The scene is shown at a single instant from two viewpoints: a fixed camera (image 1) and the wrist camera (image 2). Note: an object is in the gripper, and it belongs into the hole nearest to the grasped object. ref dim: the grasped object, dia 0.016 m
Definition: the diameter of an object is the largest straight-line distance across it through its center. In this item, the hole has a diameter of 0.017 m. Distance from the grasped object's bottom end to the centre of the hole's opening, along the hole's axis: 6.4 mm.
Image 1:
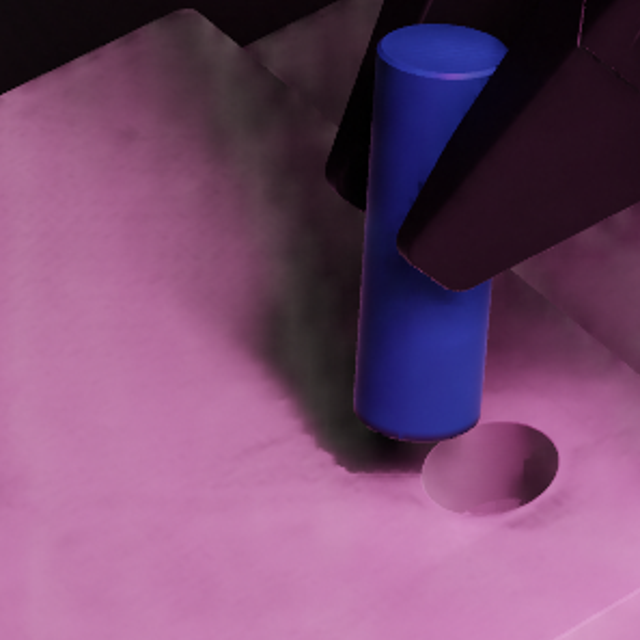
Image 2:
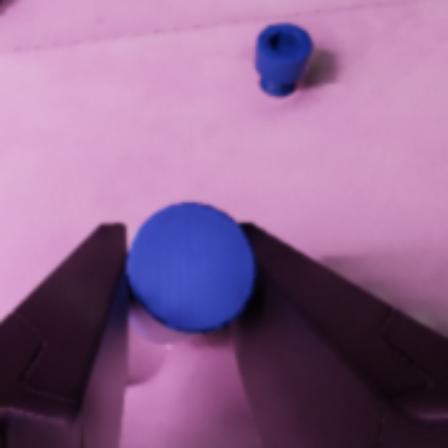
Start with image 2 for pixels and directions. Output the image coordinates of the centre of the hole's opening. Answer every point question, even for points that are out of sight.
[126, 339]
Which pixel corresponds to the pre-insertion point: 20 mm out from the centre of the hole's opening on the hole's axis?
[117, 300]
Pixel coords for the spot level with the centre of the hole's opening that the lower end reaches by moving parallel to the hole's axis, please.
[164, 312]
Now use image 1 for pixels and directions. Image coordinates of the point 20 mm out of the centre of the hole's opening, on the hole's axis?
[466, 345]
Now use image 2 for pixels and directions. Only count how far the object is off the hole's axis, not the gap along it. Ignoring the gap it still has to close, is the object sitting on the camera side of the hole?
No
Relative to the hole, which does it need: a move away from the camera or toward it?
toward
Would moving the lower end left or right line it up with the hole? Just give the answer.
Left
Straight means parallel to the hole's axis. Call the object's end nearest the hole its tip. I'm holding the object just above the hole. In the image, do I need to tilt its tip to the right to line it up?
Yes
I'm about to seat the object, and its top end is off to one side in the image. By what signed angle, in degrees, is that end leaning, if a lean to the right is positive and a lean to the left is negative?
3.1°
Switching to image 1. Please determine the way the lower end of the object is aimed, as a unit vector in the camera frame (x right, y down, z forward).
[-0.08, 0.89, 0.44]
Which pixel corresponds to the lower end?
[416, 412]
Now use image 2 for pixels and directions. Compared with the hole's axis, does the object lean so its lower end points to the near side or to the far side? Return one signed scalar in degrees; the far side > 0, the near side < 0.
17.2
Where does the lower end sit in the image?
[163, 300]
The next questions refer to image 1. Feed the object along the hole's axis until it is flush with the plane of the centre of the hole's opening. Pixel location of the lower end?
[424, 450]
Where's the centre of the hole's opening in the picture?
[489, 466]
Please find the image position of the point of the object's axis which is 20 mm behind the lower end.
[427, 270]
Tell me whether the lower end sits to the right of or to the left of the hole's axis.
Left
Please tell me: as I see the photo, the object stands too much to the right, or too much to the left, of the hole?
Too much to the left
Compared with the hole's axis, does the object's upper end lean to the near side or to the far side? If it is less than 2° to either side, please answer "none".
Far side
